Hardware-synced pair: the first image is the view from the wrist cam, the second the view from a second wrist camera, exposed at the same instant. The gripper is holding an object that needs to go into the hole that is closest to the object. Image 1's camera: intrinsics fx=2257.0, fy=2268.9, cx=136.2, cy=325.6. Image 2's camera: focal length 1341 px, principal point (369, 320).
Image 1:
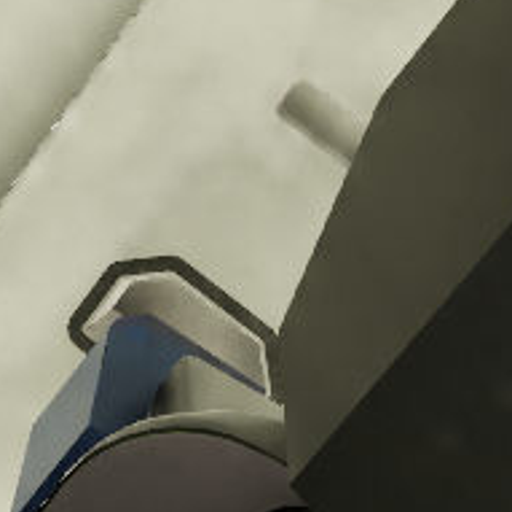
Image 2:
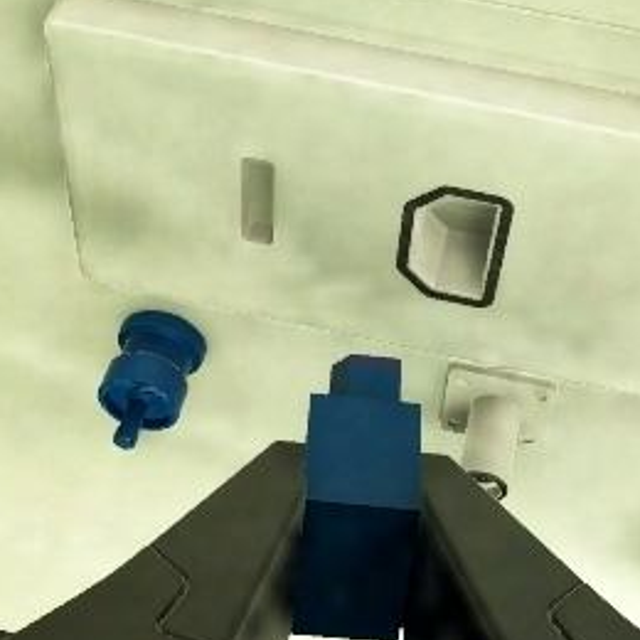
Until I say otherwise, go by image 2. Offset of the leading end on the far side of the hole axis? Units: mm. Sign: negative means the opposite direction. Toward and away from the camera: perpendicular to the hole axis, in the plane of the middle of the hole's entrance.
-1.9
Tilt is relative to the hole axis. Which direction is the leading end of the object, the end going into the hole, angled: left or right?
left
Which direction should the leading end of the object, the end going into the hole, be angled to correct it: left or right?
right
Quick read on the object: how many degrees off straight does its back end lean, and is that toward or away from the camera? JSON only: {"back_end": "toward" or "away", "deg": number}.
{"back_end": "toward", "deg": 15}
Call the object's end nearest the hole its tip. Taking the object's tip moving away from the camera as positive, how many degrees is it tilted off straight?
15°
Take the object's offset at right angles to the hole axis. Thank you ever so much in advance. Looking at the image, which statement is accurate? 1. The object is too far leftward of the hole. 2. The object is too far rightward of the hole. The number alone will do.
1
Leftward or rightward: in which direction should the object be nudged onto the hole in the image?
Rightward
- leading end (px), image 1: (183, 383)
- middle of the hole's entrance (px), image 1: (185, 348)
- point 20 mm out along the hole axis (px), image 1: (146, 393)
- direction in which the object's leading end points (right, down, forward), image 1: [0.10, -0.46, 0.88]
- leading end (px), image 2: (360, 408)
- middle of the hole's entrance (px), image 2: (452, 247)
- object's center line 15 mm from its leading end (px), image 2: (355, 497)
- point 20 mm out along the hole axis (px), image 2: (425, 362)
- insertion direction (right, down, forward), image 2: [0.21, -0.76, 0.62]
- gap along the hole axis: 30.6 mm
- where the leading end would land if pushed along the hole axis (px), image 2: (408, 226)
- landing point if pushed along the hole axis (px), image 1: (239, 315)
